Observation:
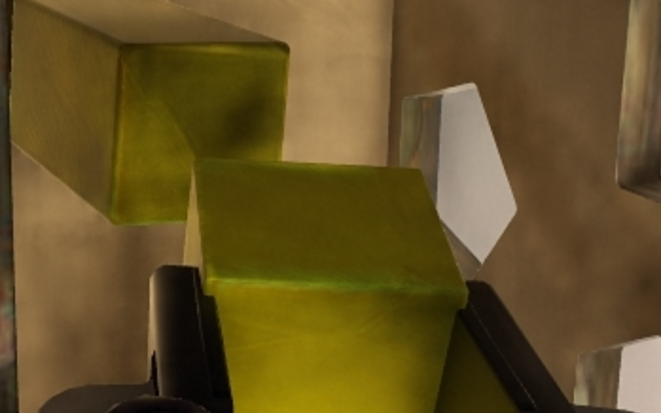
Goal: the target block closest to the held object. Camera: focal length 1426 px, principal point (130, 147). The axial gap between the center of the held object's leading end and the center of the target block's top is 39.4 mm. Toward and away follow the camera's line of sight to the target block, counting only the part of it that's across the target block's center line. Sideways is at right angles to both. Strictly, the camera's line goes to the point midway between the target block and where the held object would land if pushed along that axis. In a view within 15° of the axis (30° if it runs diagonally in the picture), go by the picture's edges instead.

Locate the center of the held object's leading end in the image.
(294, 256)
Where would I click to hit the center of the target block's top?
(203, 135)
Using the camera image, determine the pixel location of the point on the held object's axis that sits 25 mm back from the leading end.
(318, 374)
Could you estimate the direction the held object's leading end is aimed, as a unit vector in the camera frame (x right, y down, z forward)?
[-0.01, -0.48, 0.88]
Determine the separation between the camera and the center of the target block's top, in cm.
22.4 cm
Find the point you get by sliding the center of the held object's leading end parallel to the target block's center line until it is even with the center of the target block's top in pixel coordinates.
(178, 181)
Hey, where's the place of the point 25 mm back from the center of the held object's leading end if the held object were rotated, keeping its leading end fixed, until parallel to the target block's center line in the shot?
(393, 320)
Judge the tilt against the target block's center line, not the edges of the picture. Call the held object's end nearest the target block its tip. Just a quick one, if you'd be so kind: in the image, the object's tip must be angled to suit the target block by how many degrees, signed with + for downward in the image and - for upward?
+23°
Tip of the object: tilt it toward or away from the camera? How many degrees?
Toward, 9°
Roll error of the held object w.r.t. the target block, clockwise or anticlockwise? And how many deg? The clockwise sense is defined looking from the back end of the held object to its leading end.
anticlockwise, 3°
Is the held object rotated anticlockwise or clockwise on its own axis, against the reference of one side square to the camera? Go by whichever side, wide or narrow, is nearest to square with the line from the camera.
clockwise
